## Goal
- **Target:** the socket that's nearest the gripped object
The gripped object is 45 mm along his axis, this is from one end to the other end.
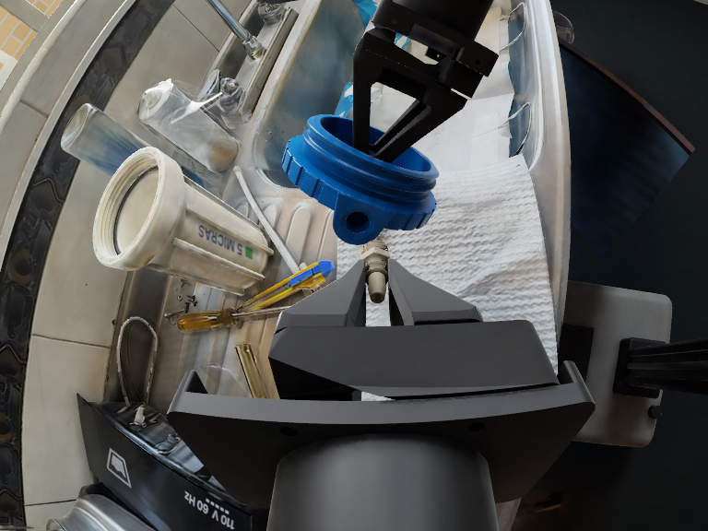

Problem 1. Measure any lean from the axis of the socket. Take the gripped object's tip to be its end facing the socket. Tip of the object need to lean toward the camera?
Yes

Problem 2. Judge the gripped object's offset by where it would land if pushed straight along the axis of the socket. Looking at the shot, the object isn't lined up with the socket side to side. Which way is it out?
Right

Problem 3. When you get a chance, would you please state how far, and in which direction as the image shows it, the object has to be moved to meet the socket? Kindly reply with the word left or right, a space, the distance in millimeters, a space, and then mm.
left 8.9 mm

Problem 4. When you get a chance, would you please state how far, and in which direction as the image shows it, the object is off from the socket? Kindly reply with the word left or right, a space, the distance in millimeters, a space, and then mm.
right 8.9 mm

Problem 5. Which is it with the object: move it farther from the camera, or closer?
Move it closer to the camera, 6.6 mm.
